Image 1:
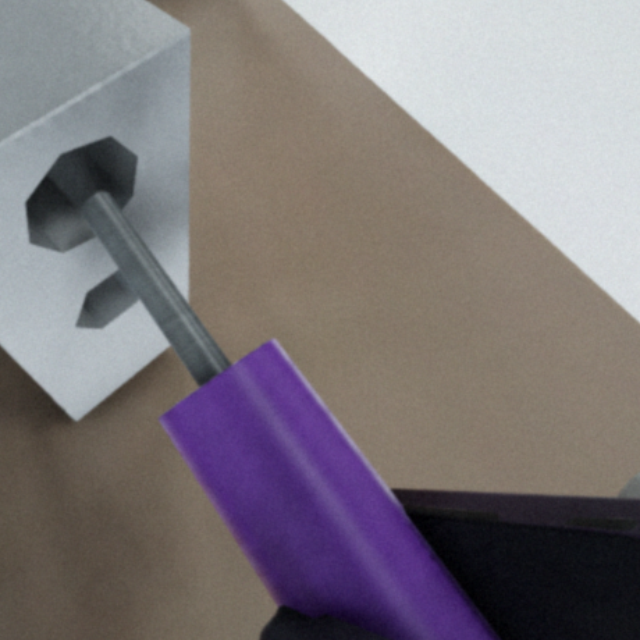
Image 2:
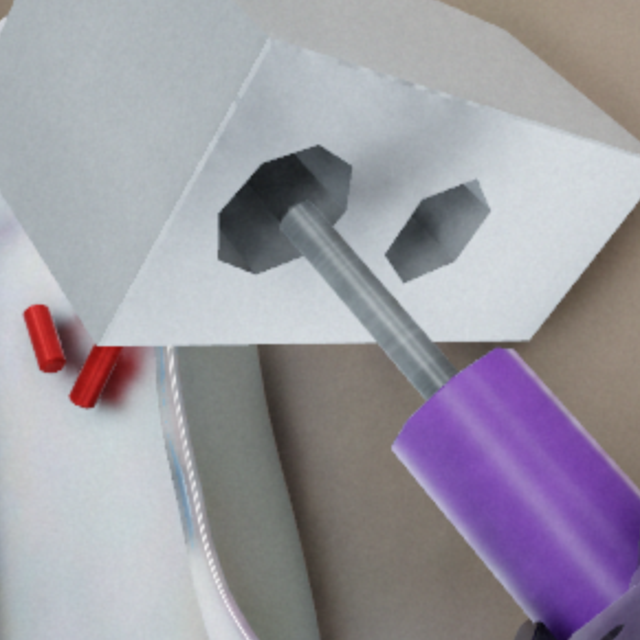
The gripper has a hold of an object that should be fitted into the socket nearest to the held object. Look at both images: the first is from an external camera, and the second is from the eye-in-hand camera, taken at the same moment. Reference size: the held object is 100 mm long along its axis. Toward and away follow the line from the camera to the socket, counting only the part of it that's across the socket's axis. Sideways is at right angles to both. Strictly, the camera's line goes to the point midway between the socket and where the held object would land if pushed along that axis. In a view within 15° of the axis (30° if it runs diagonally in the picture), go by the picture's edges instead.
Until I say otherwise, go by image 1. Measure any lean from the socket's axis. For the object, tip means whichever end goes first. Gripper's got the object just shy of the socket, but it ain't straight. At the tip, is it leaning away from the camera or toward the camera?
Toward
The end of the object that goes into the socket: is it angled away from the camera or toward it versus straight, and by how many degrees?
Toward the camera, 9°
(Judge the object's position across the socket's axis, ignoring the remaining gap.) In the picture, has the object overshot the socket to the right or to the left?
It has overshot to the right.
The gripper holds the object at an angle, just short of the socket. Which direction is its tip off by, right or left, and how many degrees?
Right, 9 degrees
